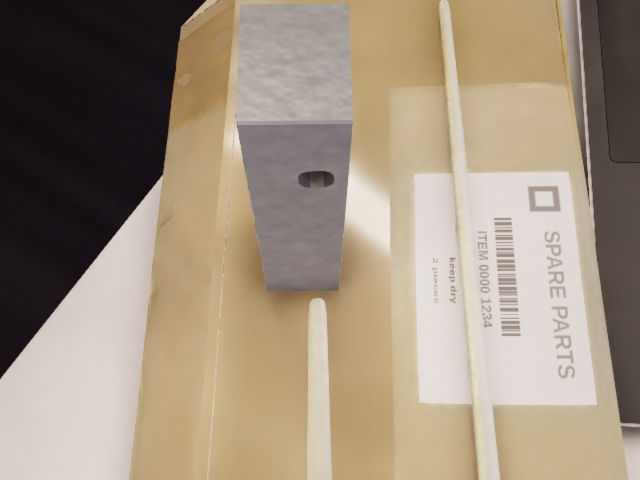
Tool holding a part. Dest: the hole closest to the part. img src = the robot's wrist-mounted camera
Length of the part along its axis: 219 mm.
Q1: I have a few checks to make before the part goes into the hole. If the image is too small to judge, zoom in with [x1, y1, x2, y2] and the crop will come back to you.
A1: [120, 80, 500, 460]
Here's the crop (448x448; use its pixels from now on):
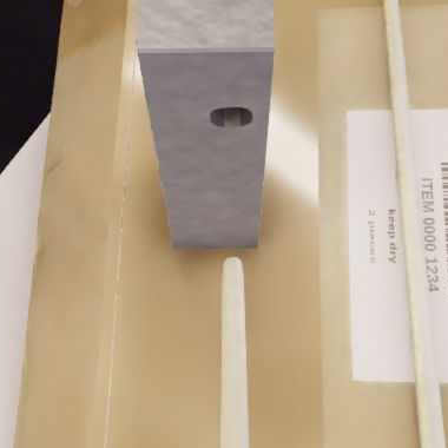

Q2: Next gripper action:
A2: Tilt the part's tail end 15° away from the camera, pivoting on its leading end. Move the part 1.8 mm away from the camera. Then push it straight in.

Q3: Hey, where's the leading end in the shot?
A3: x=232, y=260

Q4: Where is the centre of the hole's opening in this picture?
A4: x=231, y=117

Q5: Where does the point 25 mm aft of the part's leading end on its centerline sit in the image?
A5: x=234, y=393

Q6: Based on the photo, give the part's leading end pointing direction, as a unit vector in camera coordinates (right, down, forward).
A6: [-0.01, -0.78, 0.63]

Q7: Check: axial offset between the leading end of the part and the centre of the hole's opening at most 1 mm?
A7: no

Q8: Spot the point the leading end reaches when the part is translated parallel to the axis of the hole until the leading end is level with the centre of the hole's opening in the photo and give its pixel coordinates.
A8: x=230, y=112

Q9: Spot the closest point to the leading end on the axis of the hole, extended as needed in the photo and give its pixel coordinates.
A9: x=233, y=263

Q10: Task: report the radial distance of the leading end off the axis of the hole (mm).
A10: 1.8 mm
